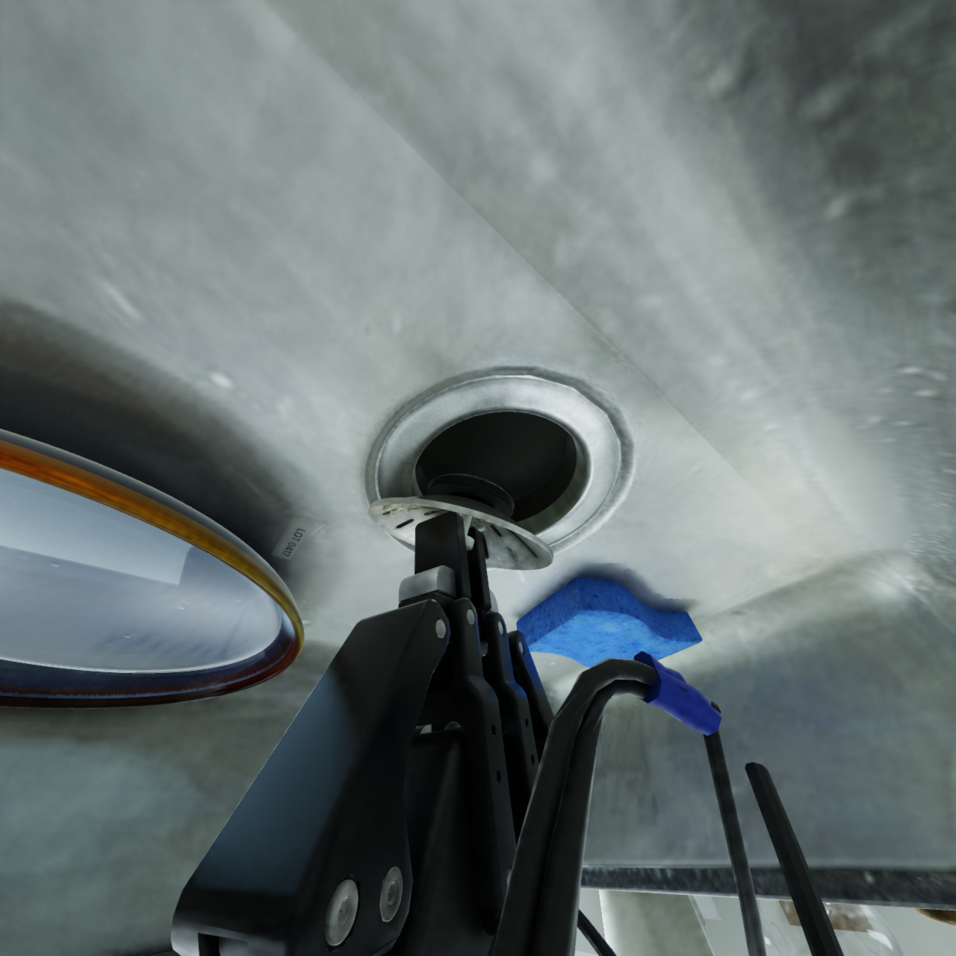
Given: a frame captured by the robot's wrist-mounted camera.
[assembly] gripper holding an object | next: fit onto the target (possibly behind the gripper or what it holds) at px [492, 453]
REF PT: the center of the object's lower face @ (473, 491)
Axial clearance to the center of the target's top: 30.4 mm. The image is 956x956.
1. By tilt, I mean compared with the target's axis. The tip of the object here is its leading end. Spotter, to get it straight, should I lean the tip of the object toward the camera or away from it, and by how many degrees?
Away from the camera, 20°
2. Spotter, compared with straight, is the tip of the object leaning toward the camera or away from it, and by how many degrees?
Toward the camera, 20°
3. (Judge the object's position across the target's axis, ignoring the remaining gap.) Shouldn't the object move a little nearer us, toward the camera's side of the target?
No
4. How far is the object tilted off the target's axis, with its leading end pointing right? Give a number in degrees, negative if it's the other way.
20
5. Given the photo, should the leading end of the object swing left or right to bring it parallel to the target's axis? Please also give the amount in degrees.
Left, 20 deg
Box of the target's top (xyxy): [417, 382, 566, 504]
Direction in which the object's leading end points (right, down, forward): [0.24, -0.87, 0.43]
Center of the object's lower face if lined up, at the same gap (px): (499, 490)
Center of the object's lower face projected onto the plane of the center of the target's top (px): (469, 453)
